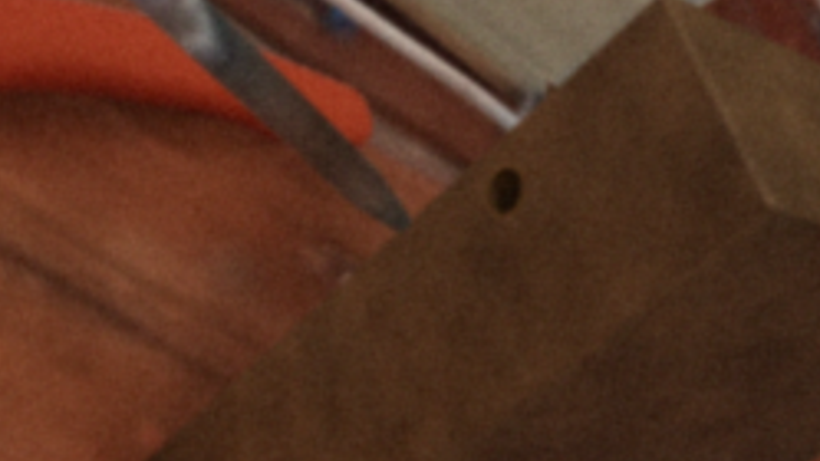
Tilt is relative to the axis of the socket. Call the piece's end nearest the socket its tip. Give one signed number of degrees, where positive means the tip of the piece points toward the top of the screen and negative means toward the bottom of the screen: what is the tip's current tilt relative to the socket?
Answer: -14

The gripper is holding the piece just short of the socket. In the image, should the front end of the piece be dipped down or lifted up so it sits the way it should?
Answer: up

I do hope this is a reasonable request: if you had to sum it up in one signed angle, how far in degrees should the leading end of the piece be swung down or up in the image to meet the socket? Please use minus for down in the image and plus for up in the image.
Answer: +14°

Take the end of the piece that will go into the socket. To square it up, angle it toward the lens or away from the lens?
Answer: Toward the lens

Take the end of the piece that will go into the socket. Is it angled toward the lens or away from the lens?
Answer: Away from the lens

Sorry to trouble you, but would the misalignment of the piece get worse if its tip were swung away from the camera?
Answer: Yes

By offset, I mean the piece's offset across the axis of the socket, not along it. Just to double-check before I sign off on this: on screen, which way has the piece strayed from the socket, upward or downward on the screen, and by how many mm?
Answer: Downward, 6.2 mm

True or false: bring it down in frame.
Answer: False

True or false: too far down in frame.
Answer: True
